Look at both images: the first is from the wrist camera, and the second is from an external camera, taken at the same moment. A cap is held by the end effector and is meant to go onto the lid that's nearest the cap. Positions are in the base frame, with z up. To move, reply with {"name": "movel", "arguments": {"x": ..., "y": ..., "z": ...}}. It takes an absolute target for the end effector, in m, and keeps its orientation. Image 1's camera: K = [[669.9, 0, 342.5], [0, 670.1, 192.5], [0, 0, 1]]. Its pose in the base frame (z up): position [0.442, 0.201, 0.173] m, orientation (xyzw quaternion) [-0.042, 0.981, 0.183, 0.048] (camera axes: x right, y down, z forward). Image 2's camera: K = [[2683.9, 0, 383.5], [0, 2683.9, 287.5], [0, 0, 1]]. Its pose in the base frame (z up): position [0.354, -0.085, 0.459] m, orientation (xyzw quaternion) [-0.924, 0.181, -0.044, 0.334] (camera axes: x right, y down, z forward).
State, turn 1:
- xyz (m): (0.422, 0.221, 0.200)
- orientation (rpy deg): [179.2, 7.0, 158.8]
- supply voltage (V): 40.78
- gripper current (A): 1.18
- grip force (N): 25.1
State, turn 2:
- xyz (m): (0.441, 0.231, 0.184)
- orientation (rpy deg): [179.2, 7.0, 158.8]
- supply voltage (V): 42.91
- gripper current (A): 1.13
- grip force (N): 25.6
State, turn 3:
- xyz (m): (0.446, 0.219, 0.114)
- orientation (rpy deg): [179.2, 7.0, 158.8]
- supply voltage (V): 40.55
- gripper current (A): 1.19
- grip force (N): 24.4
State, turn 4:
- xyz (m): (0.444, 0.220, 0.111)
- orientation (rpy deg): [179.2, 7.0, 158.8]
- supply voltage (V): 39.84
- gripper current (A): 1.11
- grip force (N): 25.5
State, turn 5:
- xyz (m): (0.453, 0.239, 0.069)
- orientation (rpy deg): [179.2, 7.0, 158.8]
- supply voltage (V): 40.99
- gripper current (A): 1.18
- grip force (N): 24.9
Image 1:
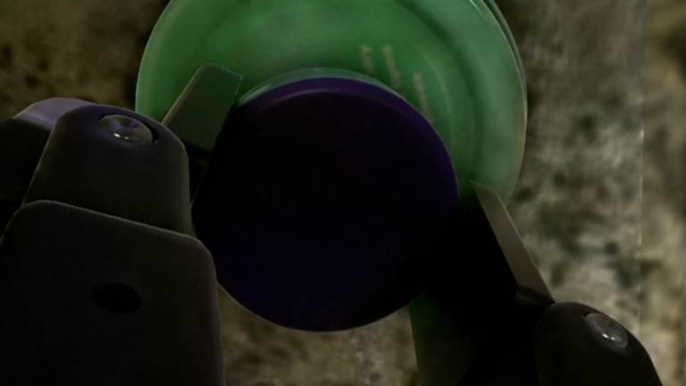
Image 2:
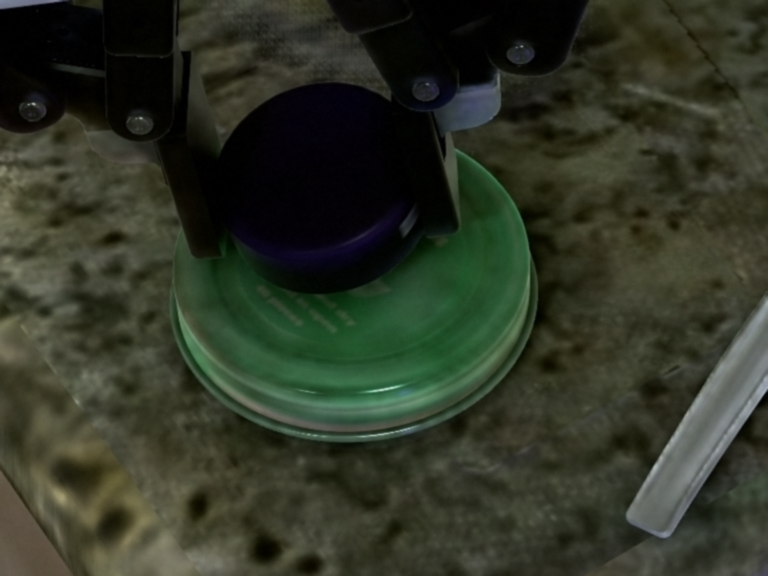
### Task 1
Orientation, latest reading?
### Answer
[179.2, 7.0, 158.8]
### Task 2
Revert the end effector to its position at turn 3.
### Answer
{"name": "movel", "arguments": {"x": 0.446, "y": 0.219, "z": 0.114}}
